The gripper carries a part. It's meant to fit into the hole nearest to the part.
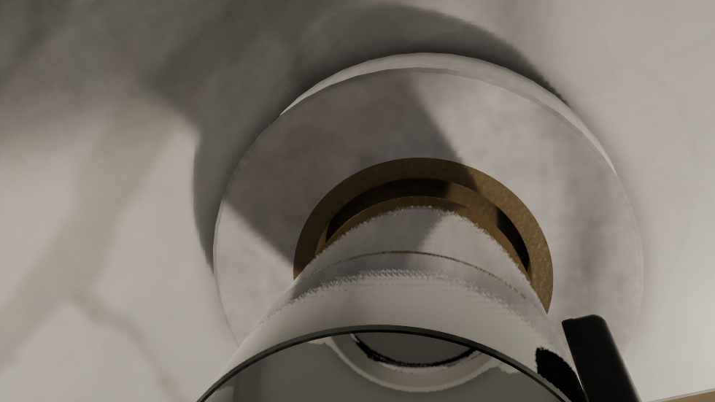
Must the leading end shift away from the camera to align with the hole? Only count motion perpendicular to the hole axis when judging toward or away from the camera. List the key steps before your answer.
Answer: Leading end at (419, 290), hole at (420, 281)
Gap along the axis ≈ 14.6 mm
Pushed straight in, it lands at (423, 266)
Its miss has a component of 15.4 px towards the camera
Scale that way ≈ 3.28 px/mm
Offset = 15.4 / 3.28 = 4.7 mm
Answer: Yes
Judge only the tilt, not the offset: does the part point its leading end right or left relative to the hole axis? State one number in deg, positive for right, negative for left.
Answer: -2
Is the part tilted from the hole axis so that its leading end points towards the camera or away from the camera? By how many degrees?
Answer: Away, 4°
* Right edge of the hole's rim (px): (530, 303)
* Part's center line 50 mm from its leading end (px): (407, 387)
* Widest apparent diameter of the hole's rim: 220 px
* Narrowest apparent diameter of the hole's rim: 197 px
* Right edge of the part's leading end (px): (511, 307)
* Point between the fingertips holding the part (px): (388, 387)
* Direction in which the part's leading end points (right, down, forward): [0.10, -0.27, 0.96]
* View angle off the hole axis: 26°
